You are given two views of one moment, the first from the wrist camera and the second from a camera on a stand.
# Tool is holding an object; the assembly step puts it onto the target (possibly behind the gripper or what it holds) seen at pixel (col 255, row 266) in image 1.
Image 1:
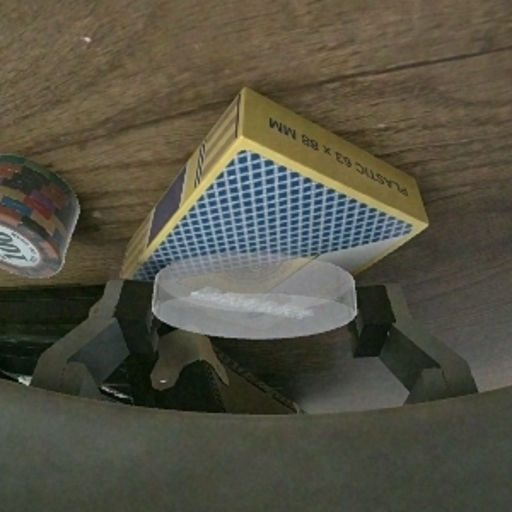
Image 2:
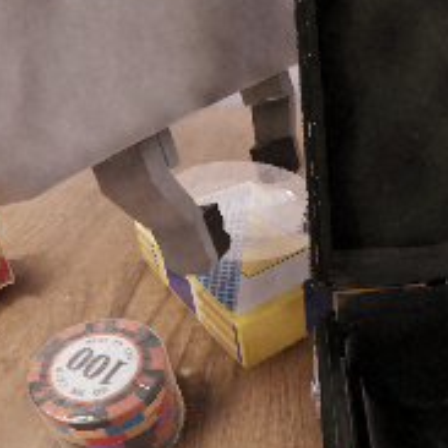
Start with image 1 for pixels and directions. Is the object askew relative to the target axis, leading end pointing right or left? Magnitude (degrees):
left, 0.2 degrees
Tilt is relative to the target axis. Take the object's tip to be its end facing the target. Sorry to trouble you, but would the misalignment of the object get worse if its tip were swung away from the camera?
No
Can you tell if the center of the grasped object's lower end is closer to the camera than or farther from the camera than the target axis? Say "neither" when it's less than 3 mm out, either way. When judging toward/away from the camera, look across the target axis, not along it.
neither
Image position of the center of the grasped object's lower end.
[254, 288]
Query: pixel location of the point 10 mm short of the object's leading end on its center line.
[254, 319]
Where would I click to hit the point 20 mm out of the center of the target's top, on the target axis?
[255, 324]
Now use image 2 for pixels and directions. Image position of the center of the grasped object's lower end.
[241, 215]
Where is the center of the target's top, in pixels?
[245, 233]
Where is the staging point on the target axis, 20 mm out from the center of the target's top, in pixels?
[240, 188]
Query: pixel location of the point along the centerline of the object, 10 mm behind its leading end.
[242, 193]
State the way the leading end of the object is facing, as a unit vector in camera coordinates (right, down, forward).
[-0.10, 0.91, 0.41]
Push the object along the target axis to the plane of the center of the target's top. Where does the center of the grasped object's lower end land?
[243, 233]
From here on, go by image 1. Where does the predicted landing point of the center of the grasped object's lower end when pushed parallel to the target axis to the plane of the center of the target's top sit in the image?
[255, 265]
